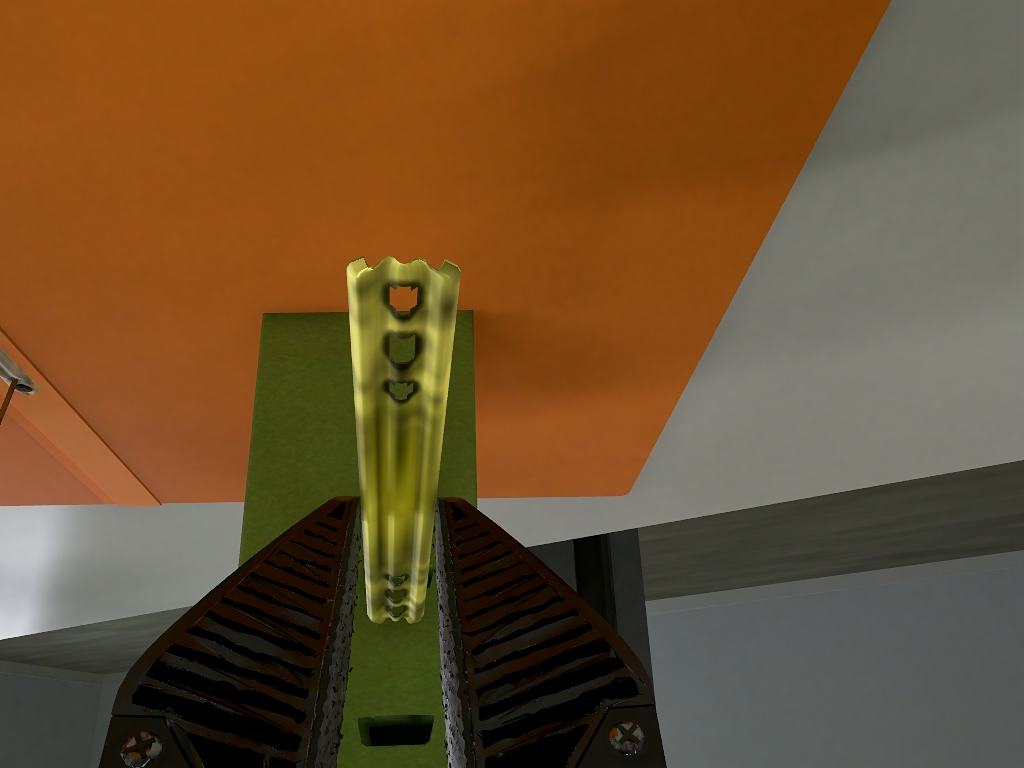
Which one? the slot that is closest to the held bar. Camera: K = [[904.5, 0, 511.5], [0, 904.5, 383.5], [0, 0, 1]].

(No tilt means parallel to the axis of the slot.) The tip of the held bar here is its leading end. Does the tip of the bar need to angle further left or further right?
Further right

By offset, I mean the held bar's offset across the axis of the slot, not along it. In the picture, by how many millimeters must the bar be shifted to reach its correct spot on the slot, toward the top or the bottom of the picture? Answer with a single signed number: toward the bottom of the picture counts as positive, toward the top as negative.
-12.5 mm

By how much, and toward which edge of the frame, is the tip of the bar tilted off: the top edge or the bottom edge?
6° toward the bottom edge

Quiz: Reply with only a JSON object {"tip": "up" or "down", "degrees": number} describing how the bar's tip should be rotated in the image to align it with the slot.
{"tip": "up", "degrees": 6}
